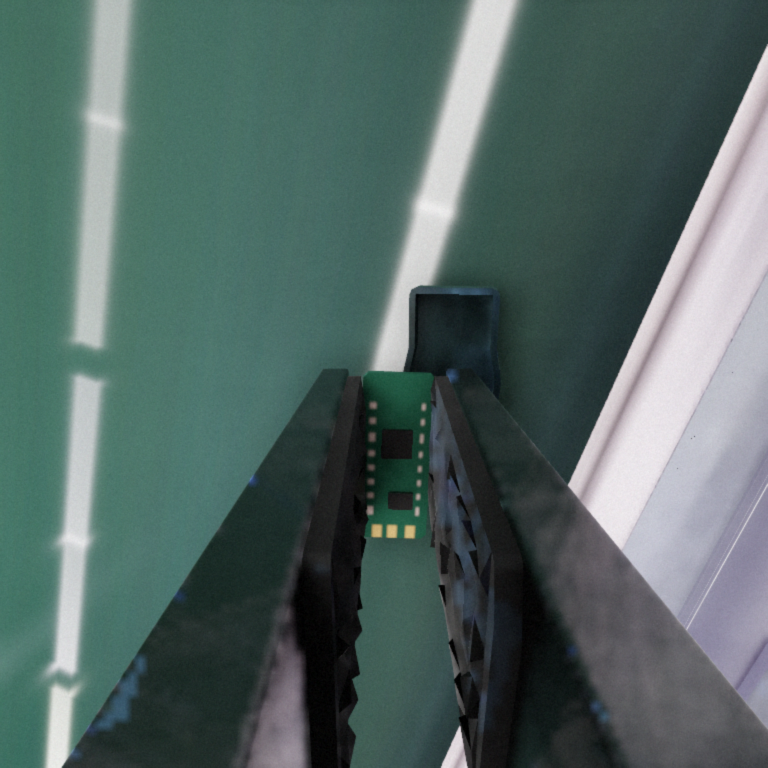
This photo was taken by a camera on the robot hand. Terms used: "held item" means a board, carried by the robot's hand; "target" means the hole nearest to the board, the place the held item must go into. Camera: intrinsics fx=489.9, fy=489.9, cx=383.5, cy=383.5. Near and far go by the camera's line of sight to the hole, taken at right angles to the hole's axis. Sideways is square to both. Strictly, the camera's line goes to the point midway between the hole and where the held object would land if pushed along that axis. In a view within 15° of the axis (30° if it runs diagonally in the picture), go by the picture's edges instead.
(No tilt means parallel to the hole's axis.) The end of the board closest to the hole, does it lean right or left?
It leans left.

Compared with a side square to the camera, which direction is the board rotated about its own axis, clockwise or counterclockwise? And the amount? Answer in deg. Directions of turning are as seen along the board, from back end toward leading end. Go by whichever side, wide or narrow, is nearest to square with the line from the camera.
clockwise, 5°

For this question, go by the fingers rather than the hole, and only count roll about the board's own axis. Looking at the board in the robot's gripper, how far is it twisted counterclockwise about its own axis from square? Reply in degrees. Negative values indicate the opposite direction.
-2

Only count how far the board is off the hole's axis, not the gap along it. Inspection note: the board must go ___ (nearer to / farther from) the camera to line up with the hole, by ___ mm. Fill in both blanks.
Nearer to, 11.3 mm

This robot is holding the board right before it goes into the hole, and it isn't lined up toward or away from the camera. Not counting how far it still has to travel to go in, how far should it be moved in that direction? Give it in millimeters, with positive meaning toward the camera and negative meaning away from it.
+11.3 mm

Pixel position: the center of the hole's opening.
x=450, y=383

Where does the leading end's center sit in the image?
x=395, y=456

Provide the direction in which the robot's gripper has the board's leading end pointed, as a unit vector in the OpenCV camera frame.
[0.00, -0.30, 0.95]

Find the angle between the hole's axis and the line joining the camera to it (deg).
16°

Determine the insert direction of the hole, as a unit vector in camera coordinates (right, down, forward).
[0.23, -0.27, 0.94]

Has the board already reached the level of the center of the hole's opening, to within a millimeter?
no

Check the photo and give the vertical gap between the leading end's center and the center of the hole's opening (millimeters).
12.5 mm

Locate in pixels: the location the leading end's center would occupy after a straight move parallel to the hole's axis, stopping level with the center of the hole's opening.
x=409, y=429

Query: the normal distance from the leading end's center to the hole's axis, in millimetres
11.8 mm
